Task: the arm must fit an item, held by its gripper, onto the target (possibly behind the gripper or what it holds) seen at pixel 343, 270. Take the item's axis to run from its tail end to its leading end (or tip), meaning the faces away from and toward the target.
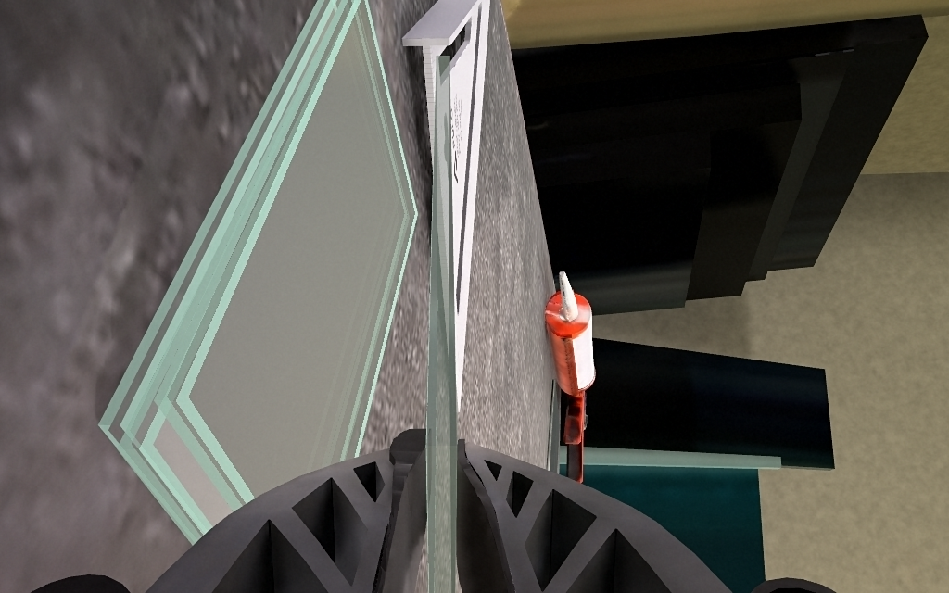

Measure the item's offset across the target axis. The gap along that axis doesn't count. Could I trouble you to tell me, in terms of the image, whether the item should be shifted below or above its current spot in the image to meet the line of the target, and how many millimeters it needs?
Above, 19.0 mm

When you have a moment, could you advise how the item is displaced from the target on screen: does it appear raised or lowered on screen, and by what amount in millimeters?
Lowered, 19.0 mm

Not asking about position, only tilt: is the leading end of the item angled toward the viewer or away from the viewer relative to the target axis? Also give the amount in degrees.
Toward, 12.3°

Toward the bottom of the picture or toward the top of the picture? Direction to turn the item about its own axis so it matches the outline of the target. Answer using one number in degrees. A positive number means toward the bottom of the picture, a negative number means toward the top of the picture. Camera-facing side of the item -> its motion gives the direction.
12.5

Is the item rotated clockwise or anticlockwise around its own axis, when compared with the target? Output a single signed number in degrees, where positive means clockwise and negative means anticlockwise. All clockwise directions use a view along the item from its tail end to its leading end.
12.5

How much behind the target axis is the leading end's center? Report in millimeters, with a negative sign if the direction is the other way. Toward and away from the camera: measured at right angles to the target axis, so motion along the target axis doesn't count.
-18.1

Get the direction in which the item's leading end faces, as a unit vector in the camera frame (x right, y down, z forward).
[-1.00, 0.00, -0.04]

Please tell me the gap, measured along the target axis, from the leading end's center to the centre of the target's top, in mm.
29.2 mm

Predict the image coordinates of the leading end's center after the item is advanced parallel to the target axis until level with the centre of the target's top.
(318, 344)
